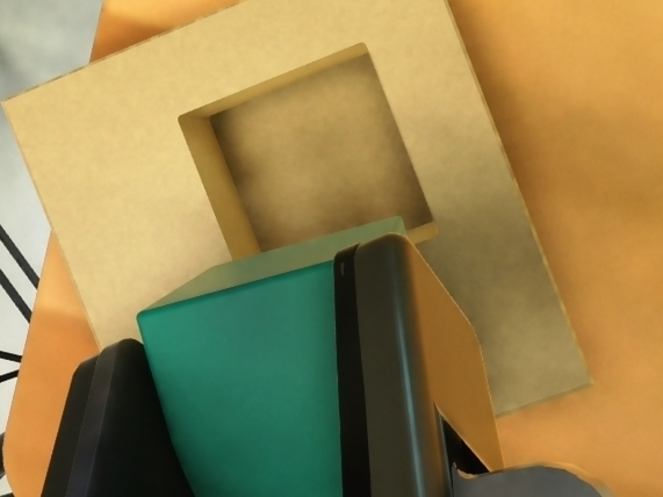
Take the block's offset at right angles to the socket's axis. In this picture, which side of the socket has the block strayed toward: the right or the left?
It has strayed toward the right.

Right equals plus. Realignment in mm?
-5.0 mm

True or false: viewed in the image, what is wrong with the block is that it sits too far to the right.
True

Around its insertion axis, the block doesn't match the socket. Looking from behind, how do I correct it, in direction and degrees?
Counter-clockwise by 5°

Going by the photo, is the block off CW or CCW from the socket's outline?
It's off 5° CW.

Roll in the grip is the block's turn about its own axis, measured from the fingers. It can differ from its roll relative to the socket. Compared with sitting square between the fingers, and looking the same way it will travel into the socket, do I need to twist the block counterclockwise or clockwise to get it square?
counterclockwise

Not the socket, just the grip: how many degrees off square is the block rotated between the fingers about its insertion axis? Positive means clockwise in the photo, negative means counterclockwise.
9°

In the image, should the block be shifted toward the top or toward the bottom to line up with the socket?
Toward the top
